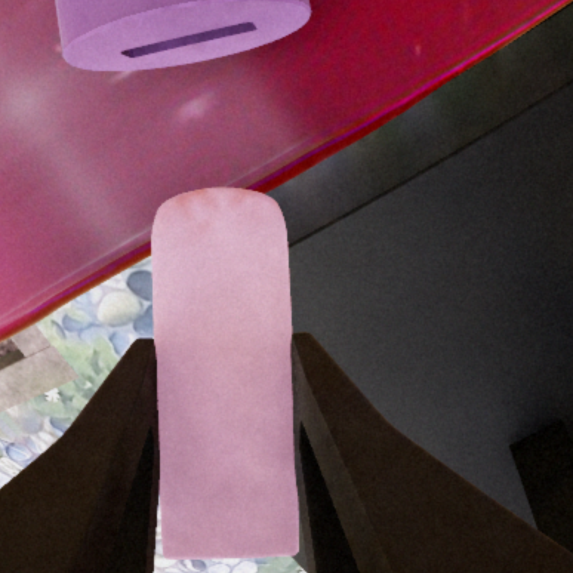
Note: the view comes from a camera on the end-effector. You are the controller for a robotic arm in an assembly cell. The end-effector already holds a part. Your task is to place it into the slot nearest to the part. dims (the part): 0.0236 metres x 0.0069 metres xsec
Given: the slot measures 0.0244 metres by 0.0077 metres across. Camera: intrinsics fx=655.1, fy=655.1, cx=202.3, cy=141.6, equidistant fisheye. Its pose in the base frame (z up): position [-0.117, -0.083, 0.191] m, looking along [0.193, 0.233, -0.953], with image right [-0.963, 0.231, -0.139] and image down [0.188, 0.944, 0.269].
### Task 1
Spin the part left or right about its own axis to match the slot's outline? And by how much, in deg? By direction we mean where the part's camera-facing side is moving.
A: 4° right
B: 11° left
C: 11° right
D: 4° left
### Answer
B
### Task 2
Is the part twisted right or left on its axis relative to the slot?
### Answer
Right
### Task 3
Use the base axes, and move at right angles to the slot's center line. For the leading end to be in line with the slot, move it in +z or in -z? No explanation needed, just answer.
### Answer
+z
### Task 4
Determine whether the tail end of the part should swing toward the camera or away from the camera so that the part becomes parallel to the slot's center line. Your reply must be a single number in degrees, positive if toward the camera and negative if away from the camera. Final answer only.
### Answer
-12
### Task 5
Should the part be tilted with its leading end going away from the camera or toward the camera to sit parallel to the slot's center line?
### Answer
Toward
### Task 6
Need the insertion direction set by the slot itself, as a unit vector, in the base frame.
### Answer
[0.00, -0.95, -0.30]
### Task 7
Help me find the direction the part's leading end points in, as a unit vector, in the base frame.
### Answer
[-0.09, -0.85, -0.51]
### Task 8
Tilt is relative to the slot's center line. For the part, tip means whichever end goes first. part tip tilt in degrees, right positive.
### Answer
8
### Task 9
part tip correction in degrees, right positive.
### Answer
-8
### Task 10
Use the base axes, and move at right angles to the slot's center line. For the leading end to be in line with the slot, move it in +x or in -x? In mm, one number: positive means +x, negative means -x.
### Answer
-0.2
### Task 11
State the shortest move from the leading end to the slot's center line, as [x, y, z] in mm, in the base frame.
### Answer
[-0.2, -0.8, 2.6]
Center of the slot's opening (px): (188, 40)
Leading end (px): (217, 189)
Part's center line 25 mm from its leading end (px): (222, 330)
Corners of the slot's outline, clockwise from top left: (117, 52), (251, 21), (257, 29), (131, 58)
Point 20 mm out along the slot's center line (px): (208, 150)
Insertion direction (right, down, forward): [-0.18, -0.98, 0.06]
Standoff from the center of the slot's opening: 27.1 mm
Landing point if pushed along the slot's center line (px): (190, 43)
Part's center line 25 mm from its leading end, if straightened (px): (241, 324)
